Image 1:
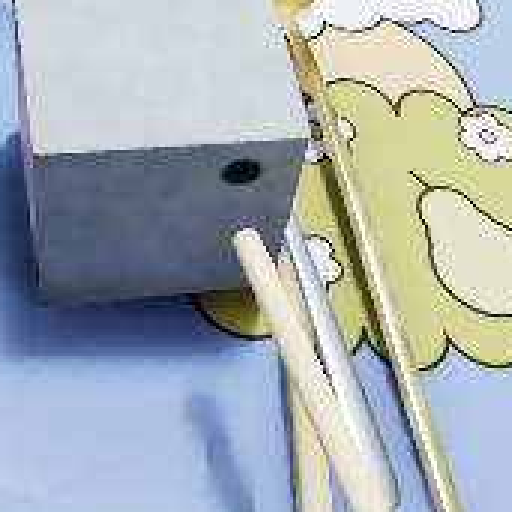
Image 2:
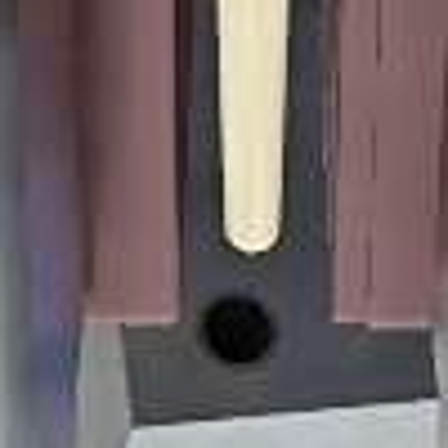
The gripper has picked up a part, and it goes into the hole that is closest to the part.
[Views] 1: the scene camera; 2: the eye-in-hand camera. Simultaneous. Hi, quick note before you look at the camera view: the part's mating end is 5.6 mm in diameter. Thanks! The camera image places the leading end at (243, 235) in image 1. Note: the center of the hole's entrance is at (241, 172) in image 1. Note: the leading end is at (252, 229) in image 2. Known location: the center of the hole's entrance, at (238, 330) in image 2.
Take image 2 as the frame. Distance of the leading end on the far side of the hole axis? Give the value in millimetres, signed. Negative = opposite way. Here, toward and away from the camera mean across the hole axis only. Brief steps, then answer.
Image 2: leading end at (252, 229), hole at (238, 330)
Image 1: leading end at (243, 235), hole at (241, 172)
Let g be the gap along the axis, d the offset away from image 2's camera, and s the offset to the right in image 2
s ≈ -2.2 mm
In image 2 it looks 9.5 mm out along the axis: 0.43 g + 0.9 d + 0.01 s = 9.5
In image 1 it looks 11.6 mm out along the axis: 0.81 g + 0.43 d - 0.4 s = 11.6
Solving: g = 10.2 mm, d = 5.7 mm
So: 5.7
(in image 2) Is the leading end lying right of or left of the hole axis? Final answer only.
Left
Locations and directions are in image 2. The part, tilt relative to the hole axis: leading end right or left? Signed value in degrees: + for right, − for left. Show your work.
Leading end at (252, 229)
30 mm back along its center line: (252, 92)
If it were straight, that would be at (306, 77)
The difference has a component of 45.0 px left
At about 11.35 px/mm, that's 45.0 / 11.35 = 4.0 mm
Its tail end leans asin(4.0 / 30) = 8° that way, so its leading end points right
So: 8
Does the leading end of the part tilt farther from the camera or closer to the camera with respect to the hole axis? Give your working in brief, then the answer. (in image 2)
Leading end at (252, 229)
30 mm back along its center line: (252, 92)
If it were straight, that would be at (306, 77)
The difference has a component of 31.4 px closer to the camera
At about 9.68 px/mm, that's 31.4 / 9.68 = 3.2 mm
Its tail end leans asin(3.2 / 30) = 6° that way, so its leading end points farther from the camera
So: Farther
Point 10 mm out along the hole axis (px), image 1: (251, 215)
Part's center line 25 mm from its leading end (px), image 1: (293, 345)
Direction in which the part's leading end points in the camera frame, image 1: [-0.39, -0.78, 0.48]
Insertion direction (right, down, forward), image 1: [-0.23, -0.83, 0.51]
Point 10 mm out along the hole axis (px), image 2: (253, 288)
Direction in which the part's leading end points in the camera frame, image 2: [0.02, 0.60, 0.80]
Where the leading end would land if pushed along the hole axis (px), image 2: (236, 273)
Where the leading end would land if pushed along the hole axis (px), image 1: (233, 191)
